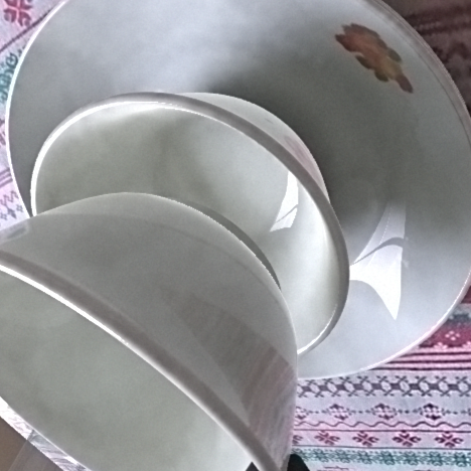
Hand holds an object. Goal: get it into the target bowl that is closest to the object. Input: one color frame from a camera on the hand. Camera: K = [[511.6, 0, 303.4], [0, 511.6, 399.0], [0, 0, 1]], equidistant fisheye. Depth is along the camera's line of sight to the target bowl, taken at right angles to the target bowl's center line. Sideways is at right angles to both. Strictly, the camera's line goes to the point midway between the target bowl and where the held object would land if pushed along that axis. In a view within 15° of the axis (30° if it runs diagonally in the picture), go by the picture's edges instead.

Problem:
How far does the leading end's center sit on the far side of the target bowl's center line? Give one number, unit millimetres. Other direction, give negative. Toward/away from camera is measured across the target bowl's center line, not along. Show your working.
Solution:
Leading end at (199, 274), target bowl at (172, 257)
Gap along the axis ≈ 7.1 mm
Pushed straight in, it lands at (208, 259)
Its miss has a component of 17.1 px nearer to the camera
Scale that way ≈ 2.24 px/mm
Offset = 17.1 / 2.24 = 7.6 mm
Final answer: -7.6

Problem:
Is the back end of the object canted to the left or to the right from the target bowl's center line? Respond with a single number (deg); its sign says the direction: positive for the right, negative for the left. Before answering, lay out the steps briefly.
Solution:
Leading end at (199, 274)
50 mm back along its center line: (96, 409)
If it were straight, that would be at (121, 415)
The difference has a component of 24.9 px to the left
At about 4.11 px/mm, that's 24.9 / 4.11 = 6.1 mm
Its back end leans asin(6.1 / 50) = 7° that way, so its leading end points to the right
Final answer: -7

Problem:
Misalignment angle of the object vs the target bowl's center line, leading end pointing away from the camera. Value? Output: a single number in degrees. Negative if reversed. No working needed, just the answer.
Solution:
-7

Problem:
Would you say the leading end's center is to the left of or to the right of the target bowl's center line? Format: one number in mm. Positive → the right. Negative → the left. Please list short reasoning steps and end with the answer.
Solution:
Leading end at (199, 274), target bowl at (172, 257)
Gap along the axis ≈ 7.1 mm
Pushed straight in, it lands at (208, 259)
Its miss has a component of 30.8 px to the right
Scale that way ≈ 3.26 px/mm
Offset = 30.8 / 3.26 = 9.4 mm
Final answer: 9.4
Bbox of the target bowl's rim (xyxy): [37, 105, 336, 363]
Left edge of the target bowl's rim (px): (38, 177)
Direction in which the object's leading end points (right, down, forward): [0.41, -0.77, 0.49]
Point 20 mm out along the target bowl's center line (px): (144, 302)
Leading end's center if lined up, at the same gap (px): (163, 272)
